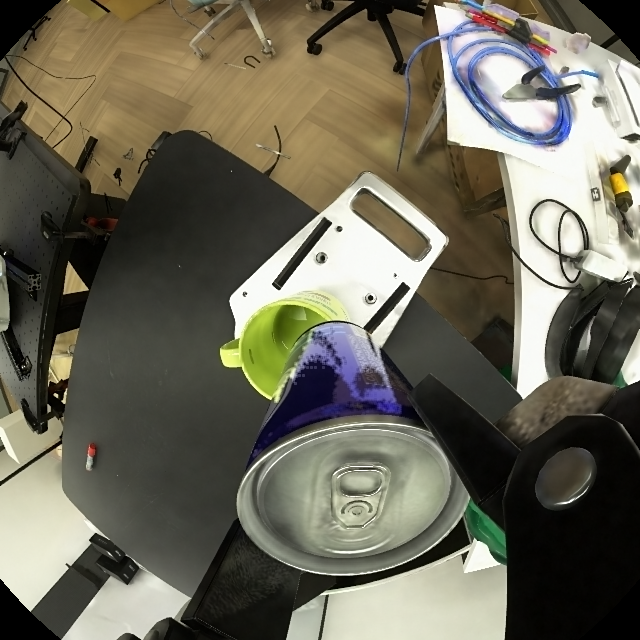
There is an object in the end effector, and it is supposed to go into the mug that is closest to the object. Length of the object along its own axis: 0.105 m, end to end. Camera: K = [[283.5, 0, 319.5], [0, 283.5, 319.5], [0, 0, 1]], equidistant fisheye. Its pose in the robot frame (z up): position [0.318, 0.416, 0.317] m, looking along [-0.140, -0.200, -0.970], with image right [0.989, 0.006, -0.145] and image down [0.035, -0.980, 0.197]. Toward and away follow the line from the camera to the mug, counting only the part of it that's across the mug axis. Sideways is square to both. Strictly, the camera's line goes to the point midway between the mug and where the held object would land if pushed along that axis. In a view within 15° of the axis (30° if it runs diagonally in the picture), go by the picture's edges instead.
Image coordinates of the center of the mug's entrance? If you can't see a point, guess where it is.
(290, 356)
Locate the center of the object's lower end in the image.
(335, 367)
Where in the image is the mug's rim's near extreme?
(313, 310)
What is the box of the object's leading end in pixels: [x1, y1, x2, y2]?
[288, 320, 382, 409]
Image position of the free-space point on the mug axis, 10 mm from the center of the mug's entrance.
(286, 361)
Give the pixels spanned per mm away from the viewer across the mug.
1.2
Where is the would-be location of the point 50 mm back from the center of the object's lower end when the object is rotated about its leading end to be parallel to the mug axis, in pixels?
(323, 413)
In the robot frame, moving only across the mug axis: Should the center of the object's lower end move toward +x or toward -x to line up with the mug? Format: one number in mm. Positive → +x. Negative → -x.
-39
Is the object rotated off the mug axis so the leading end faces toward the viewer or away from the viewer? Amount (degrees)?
away, 6°
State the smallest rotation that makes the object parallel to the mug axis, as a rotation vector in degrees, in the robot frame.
[2, -8, 0]
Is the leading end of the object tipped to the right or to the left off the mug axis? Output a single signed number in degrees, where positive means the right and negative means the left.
-6
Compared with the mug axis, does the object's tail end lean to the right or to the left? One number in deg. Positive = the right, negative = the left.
6
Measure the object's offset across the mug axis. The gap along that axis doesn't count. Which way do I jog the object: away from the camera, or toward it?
away
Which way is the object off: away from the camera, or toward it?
toward
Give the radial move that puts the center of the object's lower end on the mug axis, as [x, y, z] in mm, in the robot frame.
[-38.8, -14.2, 0.0]
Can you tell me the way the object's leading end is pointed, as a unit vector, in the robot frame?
[-0.14, -0.04, -0.99]
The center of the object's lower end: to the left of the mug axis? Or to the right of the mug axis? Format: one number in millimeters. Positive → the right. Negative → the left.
28
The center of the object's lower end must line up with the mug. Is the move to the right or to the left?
left
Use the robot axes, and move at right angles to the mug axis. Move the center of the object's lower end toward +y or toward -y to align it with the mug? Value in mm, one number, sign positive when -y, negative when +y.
14
